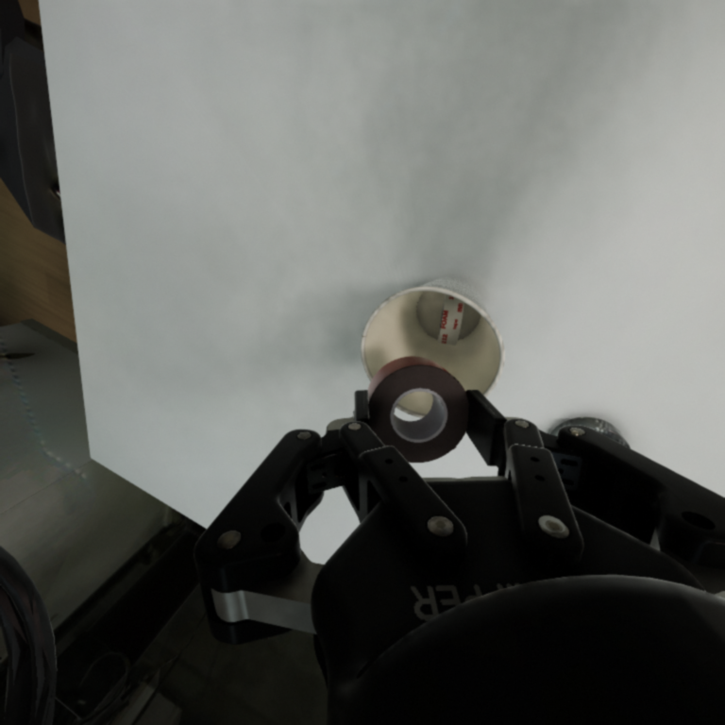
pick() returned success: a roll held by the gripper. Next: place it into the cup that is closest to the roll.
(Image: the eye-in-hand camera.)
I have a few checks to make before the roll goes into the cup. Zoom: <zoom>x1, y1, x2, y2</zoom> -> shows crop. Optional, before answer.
<zoom>290, 260, 580, 550</zoom>
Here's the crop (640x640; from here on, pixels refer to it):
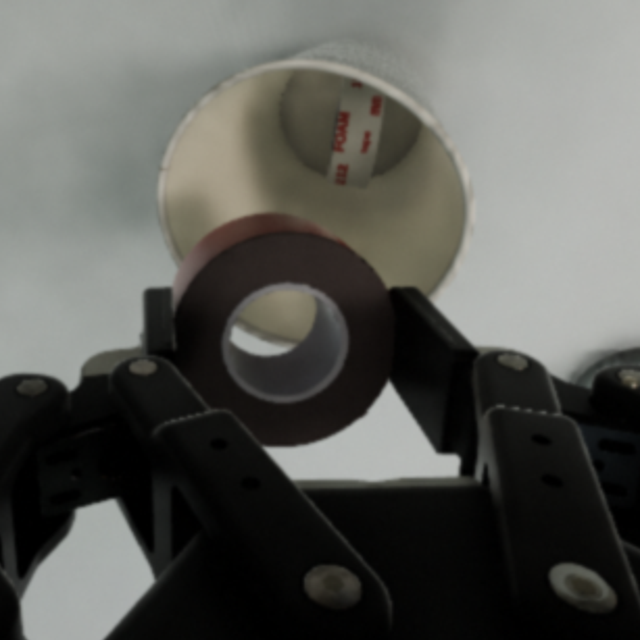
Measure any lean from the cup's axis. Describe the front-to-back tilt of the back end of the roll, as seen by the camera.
Leaning toward the camera
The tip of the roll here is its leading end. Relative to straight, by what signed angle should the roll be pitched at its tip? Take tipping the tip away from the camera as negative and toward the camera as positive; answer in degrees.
+17°
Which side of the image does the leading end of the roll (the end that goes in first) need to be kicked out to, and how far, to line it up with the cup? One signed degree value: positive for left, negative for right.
-15°
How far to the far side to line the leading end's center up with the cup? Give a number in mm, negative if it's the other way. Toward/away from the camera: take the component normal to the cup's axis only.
-19
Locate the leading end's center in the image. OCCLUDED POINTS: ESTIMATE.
(268, 310)
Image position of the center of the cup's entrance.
(303, 215)
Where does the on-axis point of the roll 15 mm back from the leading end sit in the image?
(278, 329)
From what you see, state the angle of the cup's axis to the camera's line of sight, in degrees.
22
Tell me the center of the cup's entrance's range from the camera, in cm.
20.9 cm
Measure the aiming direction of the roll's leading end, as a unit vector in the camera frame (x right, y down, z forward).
[-0.01, -0.19, 0.98]
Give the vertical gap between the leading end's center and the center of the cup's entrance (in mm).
24
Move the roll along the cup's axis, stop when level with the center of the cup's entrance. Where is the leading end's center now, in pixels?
(285, 273)
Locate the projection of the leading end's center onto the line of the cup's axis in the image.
(288, 248)
